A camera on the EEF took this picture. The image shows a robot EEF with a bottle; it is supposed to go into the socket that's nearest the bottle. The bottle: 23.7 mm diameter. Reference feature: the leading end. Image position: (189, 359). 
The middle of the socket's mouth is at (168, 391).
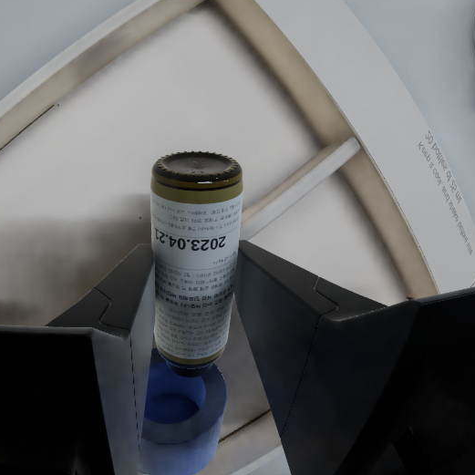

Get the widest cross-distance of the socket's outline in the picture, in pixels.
74
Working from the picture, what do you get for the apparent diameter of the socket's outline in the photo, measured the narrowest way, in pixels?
62
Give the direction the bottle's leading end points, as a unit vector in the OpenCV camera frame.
[0.03, 0.91, 0.41]
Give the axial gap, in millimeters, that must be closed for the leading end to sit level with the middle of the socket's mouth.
3 mm
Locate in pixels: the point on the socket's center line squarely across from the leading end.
(168, 386)
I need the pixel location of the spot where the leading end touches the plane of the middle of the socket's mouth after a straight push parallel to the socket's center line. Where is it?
(189, 365)
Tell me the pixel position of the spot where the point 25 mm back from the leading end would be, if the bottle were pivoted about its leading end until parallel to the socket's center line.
(190, 313)
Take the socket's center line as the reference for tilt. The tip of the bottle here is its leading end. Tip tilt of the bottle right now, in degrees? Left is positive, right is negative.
+2°
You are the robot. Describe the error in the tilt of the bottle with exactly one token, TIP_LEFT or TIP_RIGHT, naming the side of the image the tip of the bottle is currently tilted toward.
TIP_LEFT
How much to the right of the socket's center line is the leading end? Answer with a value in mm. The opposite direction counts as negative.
7
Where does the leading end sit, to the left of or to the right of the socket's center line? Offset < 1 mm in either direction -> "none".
Right
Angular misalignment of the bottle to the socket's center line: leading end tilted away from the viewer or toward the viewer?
Toward
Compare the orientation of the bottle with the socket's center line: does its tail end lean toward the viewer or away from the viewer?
Away
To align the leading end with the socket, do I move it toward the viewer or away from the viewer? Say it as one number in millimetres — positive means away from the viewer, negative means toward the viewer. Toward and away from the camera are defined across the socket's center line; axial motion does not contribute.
-11
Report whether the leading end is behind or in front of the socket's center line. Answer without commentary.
Behind
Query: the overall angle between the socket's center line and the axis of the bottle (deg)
9
